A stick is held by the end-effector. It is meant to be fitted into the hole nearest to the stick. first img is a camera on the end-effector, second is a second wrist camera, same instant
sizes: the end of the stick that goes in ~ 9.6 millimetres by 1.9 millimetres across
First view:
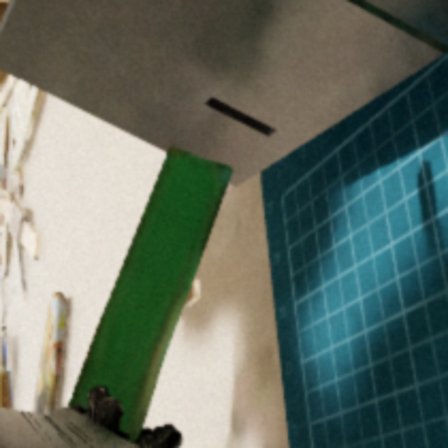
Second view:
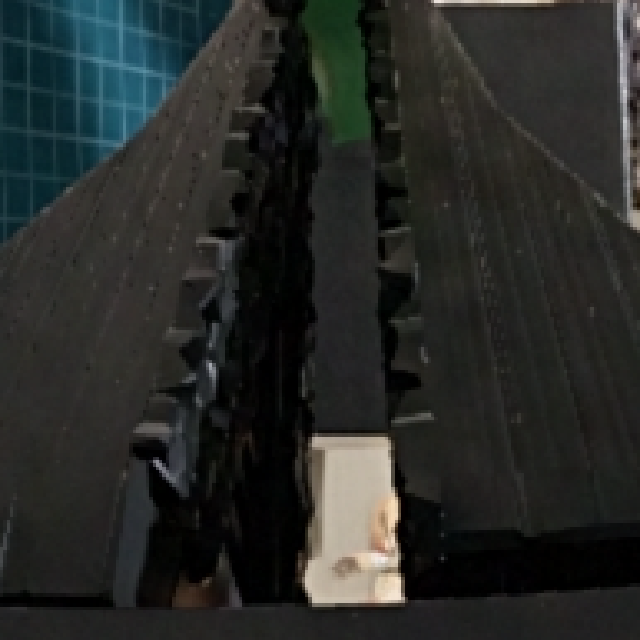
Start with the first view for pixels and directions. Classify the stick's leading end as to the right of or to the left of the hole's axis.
Left

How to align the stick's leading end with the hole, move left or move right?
Right

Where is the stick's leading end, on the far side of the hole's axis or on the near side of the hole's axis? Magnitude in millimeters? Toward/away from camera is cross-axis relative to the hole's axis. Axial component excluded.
Far side, 2.1 mm

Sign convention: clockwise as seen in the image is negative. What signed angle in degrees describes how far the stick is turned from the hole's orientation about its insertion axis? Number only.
11

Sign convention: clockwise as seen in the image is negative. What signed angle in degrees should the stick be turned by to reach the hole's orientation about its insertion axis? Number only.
-11

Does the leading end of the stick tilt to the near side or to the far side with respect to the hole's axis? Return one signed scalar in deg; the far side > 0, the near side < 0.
-1
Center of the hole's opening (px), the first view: (240, 117)
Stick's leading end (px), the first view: (201, 156)
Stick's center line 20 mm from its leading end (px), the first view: (152, 288)
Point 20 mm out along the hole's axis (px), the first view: (195, 244)
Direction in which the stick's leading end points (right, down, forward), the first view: [0.35, -0.85, 0.40]
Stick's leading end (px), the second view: (368, 131)
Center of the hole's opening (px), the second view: (350, 166)
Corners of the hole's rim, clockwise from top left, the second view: (309, 156), (392, 155), (392, 177), (309, 178)
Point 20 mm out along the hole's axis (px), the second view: (340, 128)
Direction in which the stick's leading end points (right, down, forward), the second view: [0.06, 0.30, 0.95]
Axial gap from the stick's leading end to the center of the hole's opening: 6.8 mm
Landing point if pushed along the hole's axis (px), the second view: (370, 144)
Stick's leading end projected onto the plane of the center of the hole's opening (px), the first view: (216, 116)
